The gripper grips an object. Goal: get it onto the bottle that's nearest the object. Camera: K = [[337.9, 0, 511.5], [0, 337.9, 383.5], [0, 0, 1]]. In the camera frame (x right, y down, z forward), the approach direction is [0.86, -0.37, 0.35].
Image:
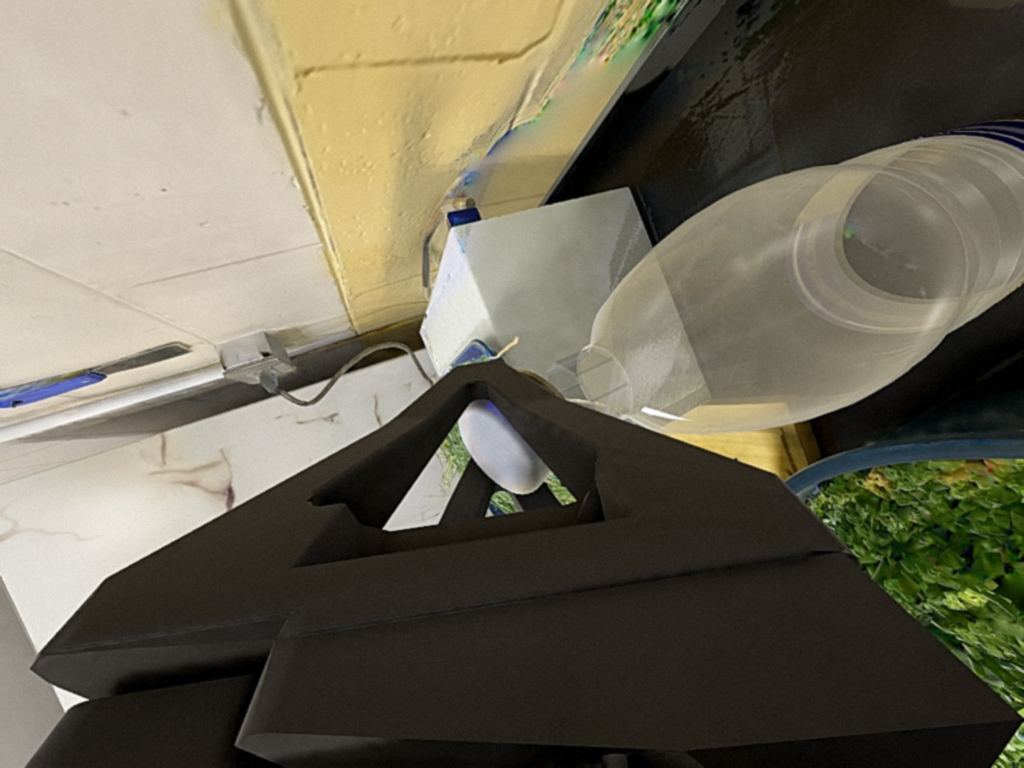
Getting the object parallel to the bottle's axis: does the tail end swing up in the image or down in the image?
Up
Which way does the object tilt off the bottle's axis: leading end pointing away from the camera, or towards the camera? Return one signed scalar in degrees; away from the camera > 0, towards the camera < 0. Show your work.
Leading end at [534, 416]
10 mm back along its center line: [512, 435]
If it were straight, that would be at [505, 430]
The difference has a component of 2.4 px towards the camera
At about 0.98 px/mm, that's 2.4 / 0.98 = 2.4 mm
Its tail end leans asin(2.4 / 10) = 14° that way, so its leading end points away from the camera
Answer: 14
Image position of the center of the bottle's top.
[567, 400]
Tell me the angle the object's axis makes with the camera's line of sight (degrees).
55°
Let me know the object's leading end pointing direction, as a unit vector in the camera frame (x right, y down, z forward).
[0.66, -0.48, 0.58]
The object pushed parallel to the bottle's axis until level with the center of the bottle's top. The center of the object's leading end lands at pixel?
[568, 400]
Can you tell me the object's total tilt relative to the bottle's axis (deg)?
19°
